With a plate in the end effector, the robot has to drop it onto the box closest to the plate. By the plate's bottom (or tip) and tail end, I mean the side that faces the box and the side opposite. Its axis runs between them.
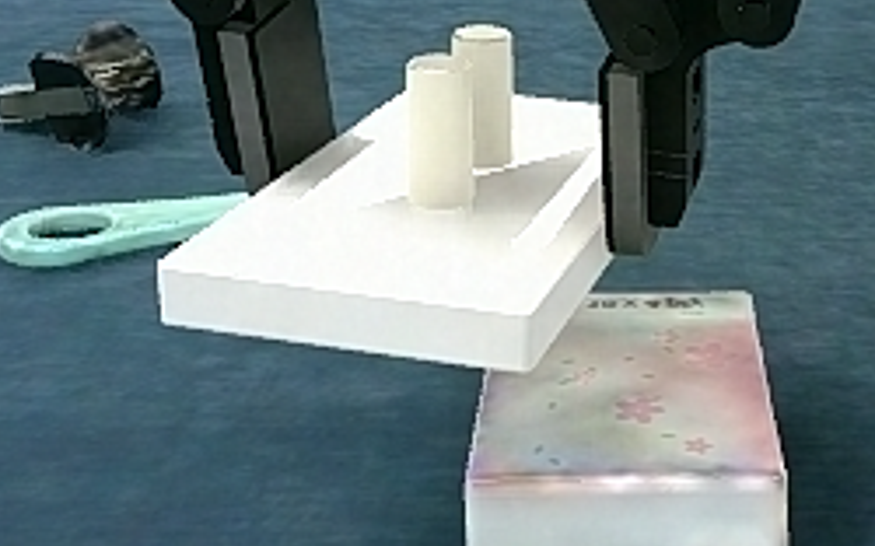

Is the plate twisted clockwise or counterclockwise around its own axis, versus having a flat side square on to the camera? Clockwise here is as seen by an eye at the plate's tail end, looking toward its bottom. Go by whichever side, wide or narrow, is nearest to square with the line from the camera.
Clockwise
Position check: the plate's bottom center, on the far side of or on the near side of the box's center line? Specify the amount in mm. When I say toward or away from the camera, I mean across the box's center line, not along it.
Far side, 9 mm
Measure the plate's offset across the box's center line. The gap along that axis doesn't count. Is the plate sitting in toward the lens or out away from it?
out
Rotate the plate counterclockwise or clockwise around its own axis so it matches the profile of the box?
Counterclockwise
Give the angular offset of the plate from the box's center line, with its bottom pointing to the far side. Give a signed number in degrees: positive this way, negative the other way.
1
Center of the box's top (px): [624, 370]
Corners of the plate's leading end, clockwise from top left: [158, 324], [415, 128], [683, 159], [530, 375]
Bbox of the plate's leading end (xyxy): [158, 128, 683, 375]
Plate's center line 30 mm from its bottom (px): [460, 70]
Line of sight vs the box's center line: 63°
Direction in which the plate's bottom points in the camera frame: [-0.06, 0.95, 0.32]
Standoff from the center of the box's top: 25 mm
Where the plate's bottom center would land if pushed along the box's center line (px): [464, 353]
